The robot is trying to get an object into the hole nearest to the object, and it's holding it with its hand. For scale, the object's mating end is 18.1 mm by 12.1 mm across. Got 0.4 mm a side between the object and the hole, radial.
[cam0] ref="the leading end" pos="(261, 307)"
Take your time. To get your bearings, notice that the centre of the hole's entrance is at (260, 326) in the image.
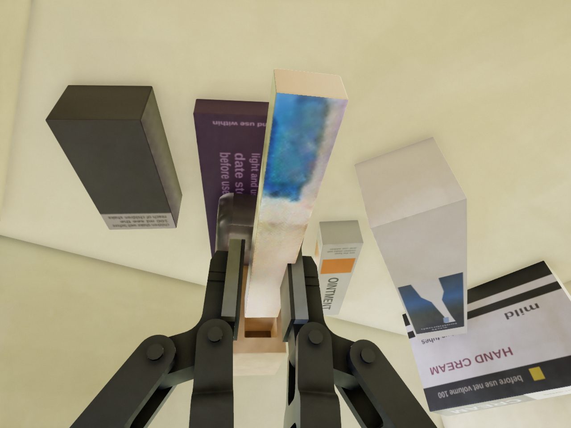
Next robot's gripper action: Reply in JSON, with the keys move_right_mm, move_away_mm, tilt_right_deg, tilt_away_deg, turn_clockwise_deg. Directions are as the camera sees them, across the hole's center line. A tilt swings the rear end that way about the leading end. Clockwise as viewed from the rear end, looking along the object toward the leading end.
{"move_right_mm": 2.7, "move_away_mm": -3.7, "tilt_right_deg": 1, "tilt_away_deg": 0, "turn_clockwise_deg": 1}
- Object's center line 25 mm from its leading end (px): (265, 285)
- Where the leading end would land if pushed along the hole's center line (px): (257, 319)
